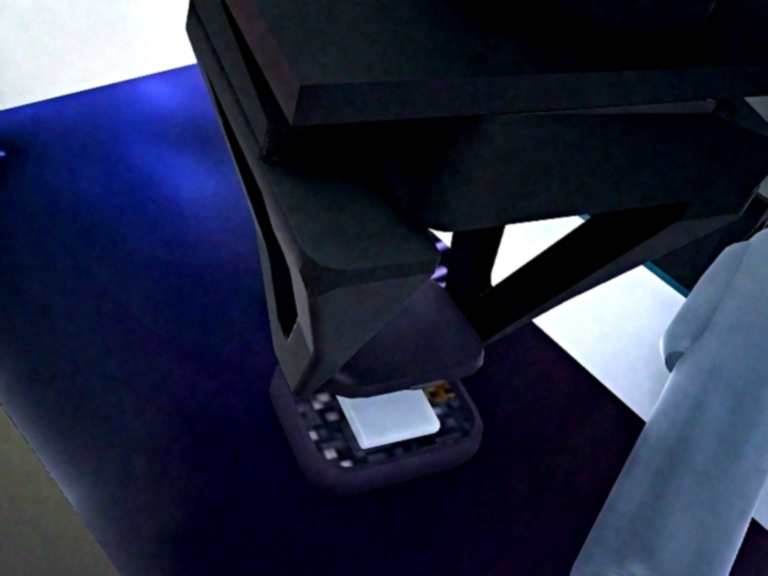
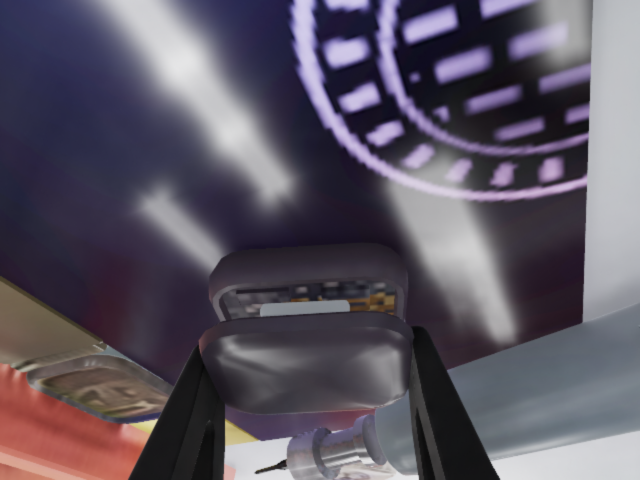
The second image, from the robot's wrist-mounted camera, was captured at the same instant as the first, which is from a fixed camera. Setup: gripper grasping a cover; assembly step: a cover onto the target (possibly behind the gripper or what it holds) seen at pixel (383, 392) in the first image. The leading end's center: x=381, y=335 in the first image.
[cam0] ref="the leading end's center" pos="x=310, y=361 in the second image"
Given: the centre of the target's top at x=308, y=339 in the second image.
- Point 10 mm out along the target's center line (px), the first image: x=392, y=363
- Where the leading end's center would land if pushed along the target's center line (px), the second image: x=310, y=320
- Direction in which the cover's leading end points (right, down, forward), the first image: [-0.18, 0.77, 0.61]
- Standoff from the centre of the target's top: 9.8 mm
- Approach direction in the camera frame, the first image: [-0.21, 0.71, 0.67]
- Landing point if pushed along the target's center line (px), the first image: x=372, y=363
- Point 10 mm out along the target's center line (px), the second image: x=308, y=379

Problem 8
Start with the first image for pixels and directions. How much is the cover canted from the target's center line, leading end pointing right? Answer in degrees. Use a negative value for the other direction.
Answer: +3

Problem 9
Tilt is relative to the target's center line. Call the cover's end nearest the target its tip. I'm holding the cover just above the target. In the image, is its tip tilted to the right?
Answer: Yes
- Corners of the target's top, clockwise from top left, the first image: x=324, y=360, x=401, y=346, x=444, y=424, x=363, y=442

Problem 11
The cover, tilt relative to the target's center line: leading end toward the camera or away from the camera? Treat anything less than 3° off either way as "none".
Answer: Toward

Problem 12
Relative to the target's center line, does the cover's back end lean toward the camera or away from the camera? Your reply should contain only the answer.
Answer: Away

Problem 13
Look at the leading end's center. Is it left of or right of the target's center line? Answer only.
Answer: Left
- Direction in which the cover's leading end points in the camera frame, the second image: [-0.02, -0.72, 0.69]

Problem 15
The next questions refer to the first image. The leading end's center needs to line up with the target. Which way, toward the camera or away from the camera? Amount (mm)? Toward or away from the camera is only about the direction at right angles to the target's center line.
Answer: 7.6 mm toward
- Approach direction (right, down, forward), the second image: [-0.01, -0.78, 0.62]
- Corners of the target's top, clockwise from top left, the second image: x=258, y=315, x=350, y=311, x=352, y=359, x=273, y=362
